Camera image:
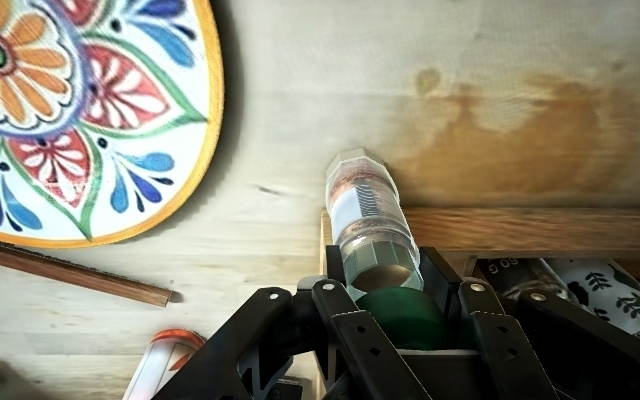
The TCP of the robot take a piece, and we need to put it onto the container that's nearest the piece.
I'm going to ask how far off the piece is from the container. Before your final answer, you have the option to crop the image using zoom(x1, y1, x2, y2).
zoom(330, 240, 470, 380)
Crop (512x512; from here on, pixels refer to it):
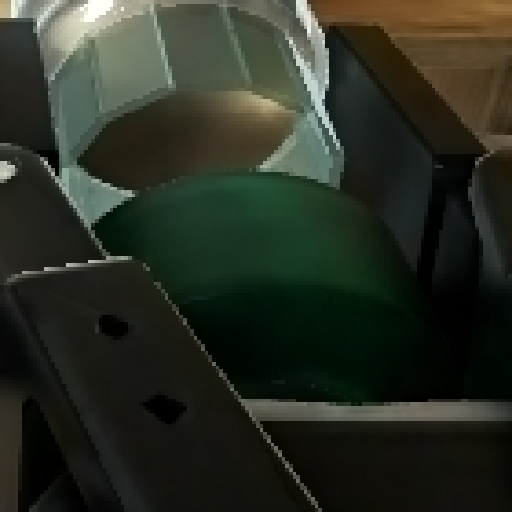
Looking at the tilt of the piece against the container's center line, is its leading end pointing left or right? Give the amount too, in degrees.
0°
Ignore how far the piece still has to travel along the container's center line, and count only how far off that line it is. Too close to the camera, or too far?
Too far.
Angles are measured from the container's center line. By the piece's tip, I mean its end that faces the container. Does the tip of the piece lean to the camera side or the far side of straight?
It leans to the far side, by 5°.
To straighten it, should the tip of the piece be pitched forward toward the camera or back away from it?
The tip should be pitched forward toward the camera.
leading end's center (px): (227, 308)
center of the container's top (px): (198, 189)
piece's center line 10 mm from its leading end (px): (245, 383)
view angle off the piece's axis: 48°
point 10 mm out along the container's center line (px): (215, 256)
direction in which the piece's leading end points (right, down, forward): [0.00, -0.45, 0.89]
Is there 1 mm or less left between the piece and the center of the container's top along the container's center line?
no
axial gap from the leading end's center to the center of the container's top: 15 mm
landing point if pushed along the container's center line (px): (201, 205)
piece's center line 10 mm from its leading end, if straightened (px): (247, 388)
